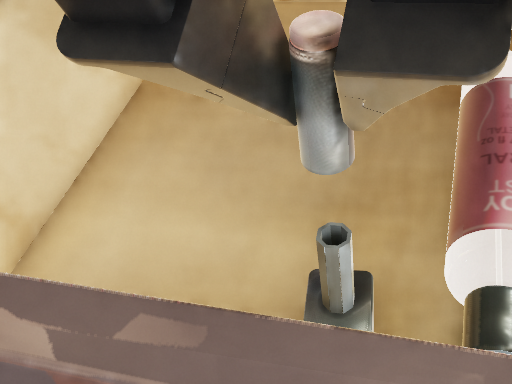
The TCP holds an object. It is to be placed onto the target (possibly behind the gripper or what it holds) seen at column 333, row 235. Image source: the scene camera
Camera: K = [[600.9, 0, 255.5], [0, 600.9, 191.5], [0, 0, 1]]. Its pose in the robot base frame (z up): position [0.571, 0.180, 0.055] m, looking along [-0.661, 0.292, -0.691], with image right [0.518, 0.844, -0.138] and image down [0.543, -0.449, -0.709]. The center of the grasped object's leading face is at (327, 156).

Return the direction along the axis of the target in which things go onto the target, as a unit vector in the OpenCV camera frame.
[0.14, 0.71, 0.69]

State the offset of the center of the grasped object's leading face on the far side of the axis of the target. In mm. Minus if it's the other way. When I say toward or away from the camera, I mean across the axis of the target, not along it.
3

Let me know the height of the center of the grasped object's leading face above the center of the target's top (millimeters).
34 mm

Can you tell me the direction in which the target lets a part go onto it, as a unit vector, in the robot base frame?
[0.00, 0.00, -1.00]

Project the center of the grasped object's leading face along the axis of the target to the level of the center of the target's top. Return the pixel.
(332, 228)

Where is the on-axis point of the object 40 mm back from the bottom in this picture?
(319, 46)

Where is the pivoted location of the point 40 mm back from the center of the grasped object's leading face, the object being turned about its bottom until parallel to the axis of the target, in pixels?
(319, 46)

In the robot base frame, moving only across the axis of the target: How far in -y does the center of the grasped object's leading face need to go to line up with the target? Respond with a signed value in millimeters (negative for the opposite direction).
2

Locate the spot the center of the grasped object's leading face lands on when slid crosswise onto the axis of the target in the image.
(328, 163)

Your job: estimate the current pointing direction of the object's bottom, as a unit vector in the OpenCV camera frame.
[0.14, 0.71, 0.69]

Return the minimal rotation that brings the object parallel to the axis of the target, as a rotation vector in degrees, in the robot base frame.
[0, 0, 0]
